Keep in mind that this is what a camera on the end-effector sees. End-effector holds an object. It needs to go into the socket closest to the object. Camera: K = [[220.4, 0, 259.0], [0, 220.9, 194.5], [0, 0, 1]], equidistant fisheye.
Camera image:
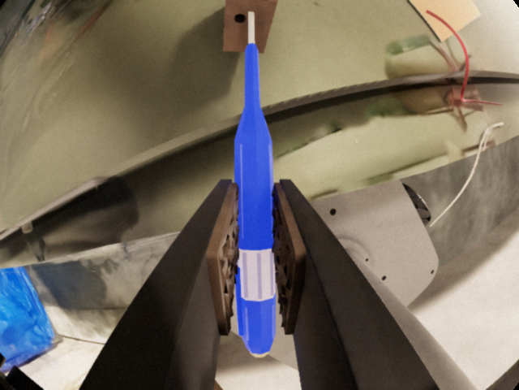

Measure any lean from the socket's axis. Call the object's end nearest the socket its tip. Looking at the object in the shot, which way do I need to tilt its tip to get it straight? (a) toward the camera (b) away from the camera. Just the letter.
b

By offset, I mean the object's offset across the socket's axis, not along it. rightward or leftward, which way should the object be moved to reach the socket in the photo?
leftward

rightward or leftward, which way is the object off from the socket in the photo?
rightward

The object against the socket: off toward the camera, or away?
toward the camera

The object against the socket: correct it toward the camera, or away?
away
